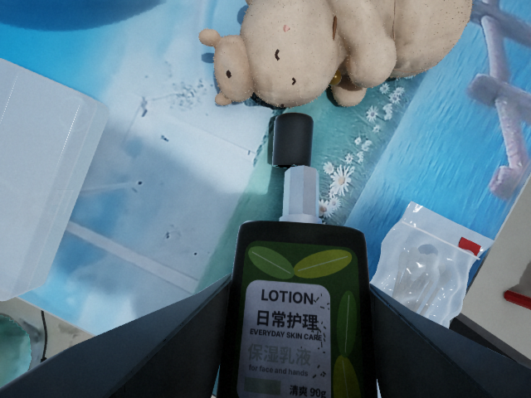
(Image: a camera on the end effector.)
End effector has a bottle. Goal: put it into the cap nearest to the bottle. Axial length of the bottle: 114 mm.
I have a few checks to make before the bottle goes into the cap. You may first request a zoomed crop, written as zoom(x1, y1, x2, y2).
zoom(220, 140, 380, 300)
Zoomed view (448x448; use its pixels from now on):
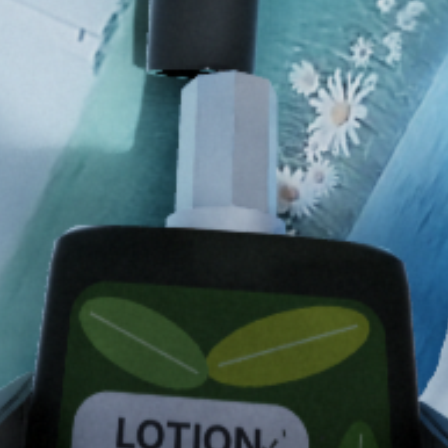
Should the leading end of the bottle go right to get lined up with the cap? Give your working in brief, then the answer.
Leading end at (229, 92), cap at (200, 74)
Gap along the axis ≈ 4.0 mm
Pushed straight in, it lands at (230, 69)
Its miss has a component of 30.1 px right
Scale that way ≈ 5.41 px/mm
Offset = 30.1 / 5.41 = 5.6 mm
So: no
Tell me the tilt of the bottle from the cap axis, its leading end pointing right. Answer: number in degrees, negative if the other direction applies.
-1
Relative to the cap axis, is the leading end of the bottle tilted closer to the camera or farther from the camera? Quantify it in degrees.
farther, 22 degrees
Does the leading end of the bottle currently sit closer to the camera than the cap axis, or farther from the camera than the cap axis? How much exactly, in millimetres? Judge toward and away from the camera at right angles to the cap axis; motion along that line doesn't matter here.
Unclear from this view: somewhere between 29.0 mm closer and 8.0 mm closer. I'd look again from closer, or from another side.
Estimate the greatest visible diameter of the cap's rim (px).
92 px
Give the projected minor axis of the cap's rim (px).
8 px
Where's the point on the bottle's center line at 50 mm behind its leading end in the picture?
(219, 389)
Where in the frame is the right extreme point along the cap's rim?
(247, 76)
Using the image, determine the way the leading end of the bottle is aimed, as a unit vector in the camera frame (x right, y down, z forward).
[0.08, -0.94, 0.33]
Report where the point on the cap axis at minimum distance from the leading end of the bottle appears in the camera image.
(198, 95)
